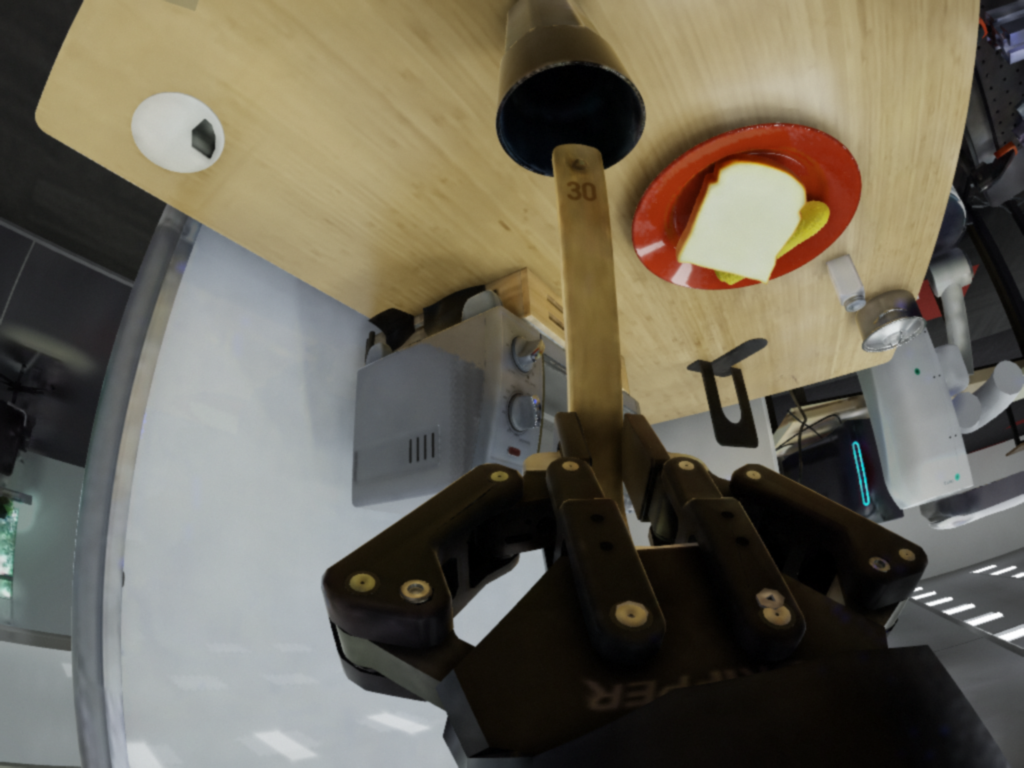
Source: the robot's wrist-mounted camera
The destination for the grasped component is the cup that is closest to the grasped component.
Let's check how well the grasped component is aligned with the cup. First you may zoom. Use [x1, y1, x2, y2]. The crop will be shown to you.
[430, 0, 760, 330]
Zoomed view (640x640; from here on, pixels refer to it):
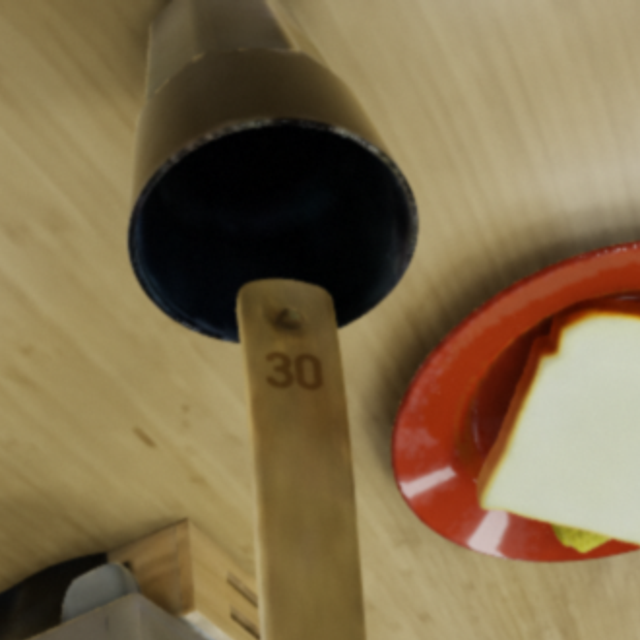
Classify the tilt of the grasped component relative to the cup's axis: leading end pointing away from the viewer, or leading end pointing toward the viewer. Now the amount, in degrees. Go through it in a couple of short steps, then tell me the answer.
Leading end at (281, 288)
50 mm back along its center line: (294, 435)
If it were straight, that would be at (310, 426)
The difference has a component of 6.8 px away from the viewer
At about 2.84 px/mm, that's 6.8 / 2.84 = 2.4 mm
Its tail end leans asin(2.4 / 50) = 3° that way, so its leading end points toward the viewer
Final answer: toward, 3°
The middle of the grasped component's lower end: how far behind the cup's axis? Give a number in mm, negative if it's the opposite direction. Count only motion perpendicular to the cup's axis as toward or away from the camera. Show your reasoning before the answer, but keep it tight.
Leading end at (281, 288), cup at (275, 242)
Gap along the axis ≈ 11.1 mm
Pushed straight in, it lands at (275, 262)
Its miss has a component of 19.9 px away from the viewer
Scale that way ≈ 2.87 px/mm
Offset = 19.9 / 2.87 = 6.9 mm
Final answer: 6.9
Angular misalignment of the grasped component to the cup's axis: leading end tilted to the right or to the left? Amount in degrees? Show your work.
Leading end at (281, 288)
50 mm back along its center line: (294, 435)
If it were straight, that would be at (310, 426)
The difference has a component of 17.3 px to the left
At about 4.36 px/mm, that's 17.3 / 4.36 = 4.0 mm
Its tail end leans asin(4.0 / 50) = 5° that way, so its leading end points to the right
Final answer: right, 5°
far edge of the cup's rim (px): (296, 338)
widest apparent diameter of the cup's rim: 278 px
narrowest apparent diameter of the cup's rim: 213 px
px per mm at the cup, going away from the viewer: 2.9
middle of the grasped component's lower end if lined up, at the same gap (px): (281, 267)
